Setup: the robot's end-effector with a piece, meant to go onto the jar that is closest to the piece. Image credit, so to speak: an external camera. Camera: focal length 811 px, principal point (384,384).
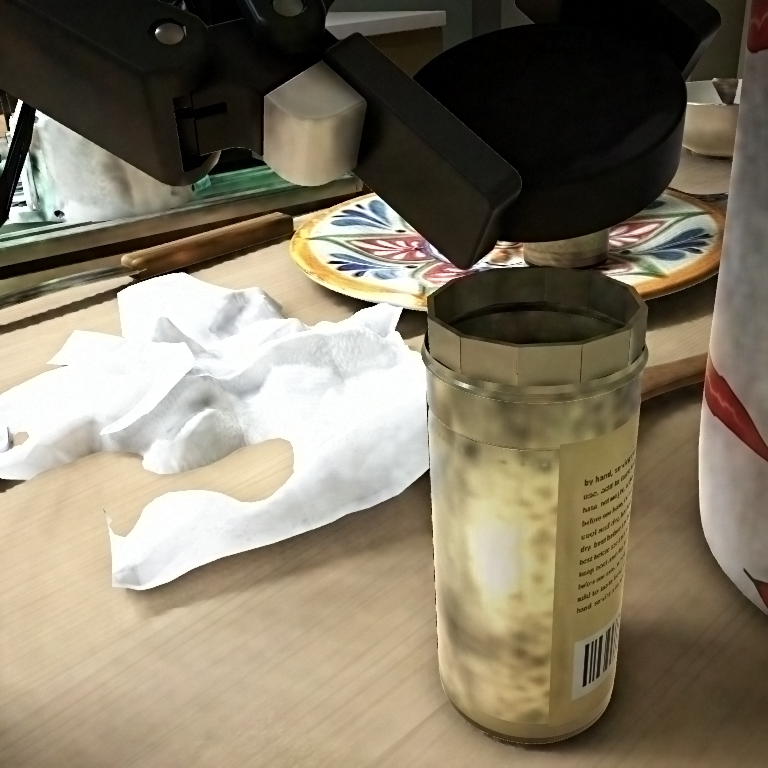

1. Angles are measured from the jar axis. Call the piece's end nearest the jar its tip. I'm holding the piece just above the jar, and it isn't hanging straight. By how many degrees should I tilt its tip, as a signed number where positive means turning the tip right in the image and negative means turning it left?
-2°

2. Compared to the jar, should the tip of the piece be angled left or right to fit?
Left.

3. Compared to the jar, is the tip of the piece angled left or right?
Right.

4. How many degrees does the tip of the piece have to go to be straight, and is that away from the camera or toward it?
24°, toward the camera

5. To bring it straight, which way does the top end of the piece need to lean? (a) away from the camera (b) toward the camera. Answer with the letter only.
a

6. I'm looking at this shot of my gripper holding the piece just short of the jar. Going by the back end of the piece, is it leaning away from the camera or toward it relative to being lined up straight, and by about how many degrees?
Toward the camera, 24°
